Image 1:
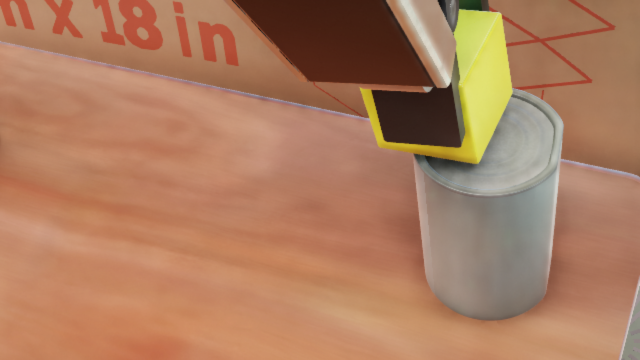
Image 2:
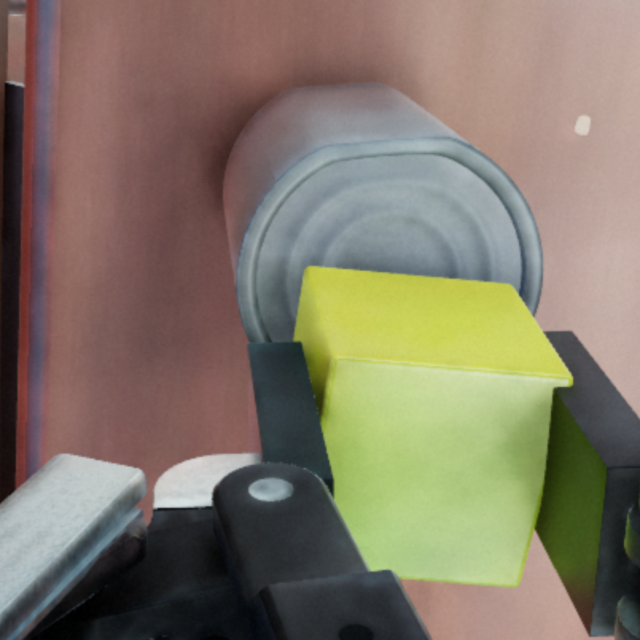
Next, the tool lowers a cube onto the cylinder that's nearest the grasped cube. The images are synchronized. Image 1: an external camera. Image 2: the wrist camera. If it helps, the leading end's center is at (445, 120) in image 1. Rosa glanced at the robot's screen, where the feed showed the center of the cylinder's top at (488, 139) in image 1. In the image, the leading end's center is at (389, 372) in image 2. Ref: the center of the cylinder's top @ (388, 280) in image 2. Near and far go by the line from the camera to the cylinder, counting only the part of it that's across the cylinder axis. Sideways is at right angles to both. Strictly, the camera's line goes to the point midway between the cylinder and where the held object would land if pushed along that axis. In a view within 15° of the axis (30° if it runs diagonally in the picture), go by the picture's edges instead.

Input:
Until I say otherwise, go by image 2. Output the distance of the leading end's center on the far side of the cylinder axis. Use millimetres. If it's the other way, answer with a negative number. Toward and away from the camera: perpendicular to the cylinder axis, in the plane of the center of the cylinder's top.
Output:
11
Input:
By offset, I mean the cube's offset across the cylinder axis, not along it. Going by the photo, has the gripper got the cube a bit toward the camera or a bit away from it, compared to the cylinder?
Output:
A bit away from the camera, 11 mm.
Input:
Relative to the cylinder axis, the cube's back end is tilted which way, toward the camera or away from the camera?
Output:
Away
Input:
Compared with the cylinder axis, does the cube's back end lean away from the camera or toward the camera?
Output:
Away
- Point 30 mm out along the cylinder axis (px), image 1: (487, 57)
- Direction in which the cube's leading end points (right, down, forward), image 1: [0.27, 0.66, 0.70]
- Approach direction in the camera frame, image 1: [0.15, 0.66, 0.74]
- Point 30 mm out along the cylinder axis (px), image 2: (427, 346)
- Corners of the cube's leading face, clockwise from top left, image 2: (304, 263), (513, 282), (469, 472), (273, 456)
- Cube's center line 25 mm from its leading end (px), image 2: (423, 462)
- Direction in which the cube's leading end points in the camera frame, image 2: [0.00, -0.43, 0.90]
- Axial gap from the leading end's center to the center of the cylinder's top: 5 mm
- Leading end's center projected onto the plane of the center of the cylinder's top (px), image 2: (384, 361)
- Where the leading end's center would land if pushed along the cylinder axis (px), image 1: (446, 132)
